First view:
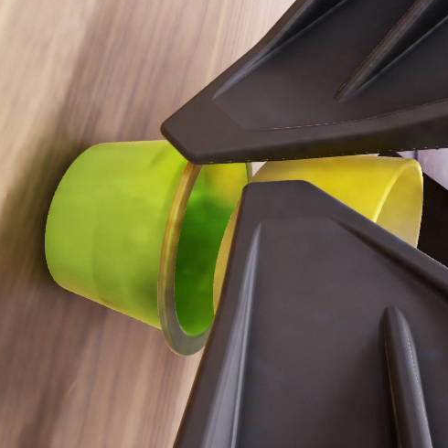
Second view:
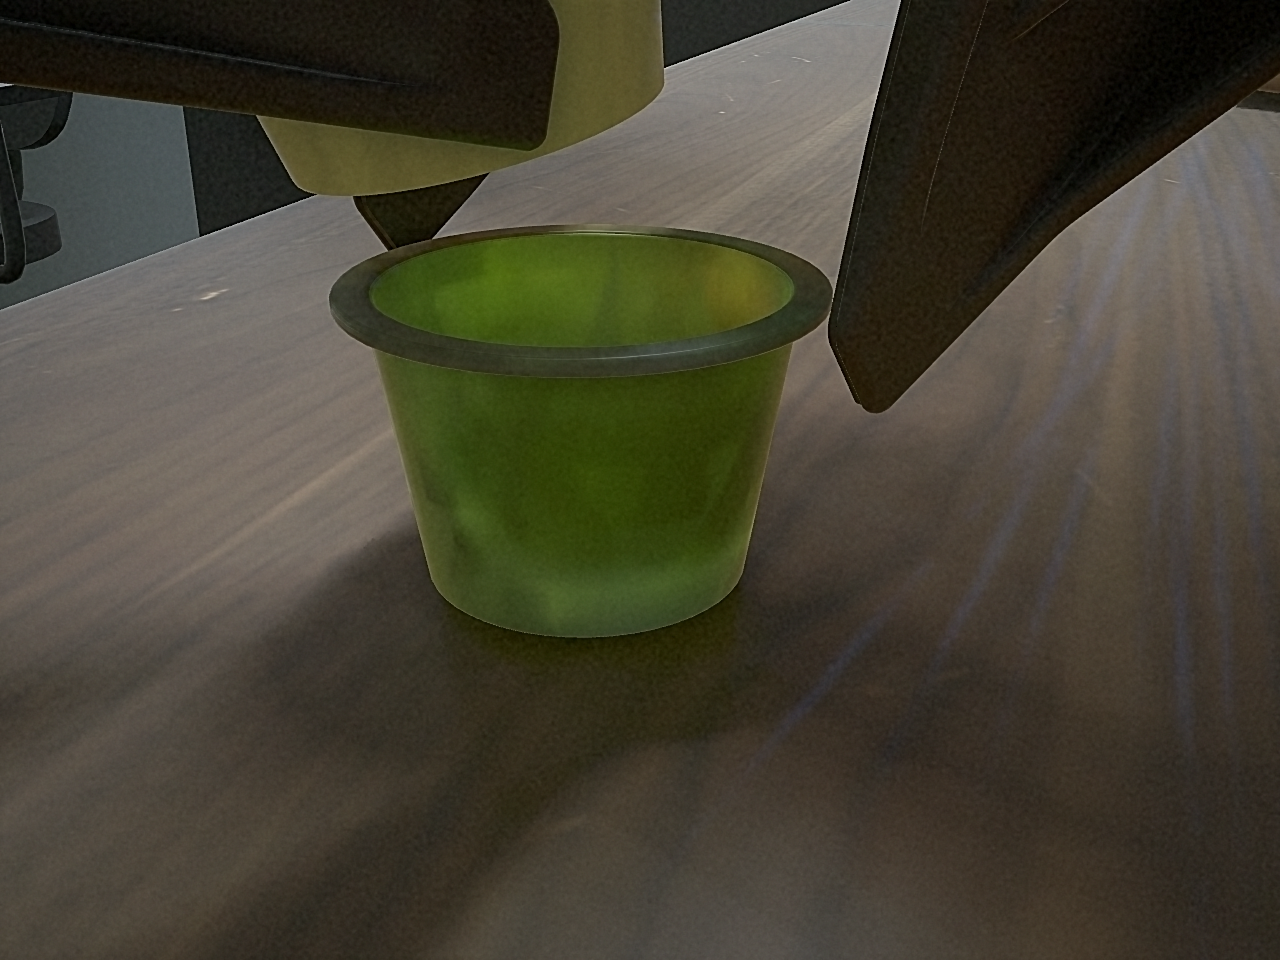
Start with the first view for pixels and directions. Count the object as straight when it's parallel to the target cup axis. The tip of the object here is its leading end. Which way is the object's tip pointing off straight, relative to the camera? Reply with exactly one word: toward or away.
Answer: away
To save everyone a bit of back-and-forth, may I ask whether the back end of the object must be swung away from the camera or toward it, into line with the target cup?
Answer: Away
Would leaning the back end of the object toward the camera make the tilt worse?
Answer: Yes
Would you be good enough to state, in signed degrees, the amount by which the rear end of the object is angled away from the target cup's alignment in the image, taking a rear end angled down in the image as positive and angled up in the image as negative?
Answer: +8.8°
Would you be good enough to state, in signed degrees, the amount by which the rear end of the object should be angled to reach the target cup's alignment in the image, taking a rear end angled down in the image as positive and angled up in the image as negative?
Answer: -8.8°
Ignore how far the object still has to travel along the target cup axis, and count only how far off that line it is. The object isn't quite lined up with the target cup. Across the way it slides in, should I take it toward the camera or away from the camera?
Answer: away
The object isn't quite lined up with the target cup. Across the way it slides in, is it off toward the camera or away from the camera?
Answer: toward
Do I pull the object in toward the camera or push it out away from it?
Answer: Push it out away from the camera, 12 mm.
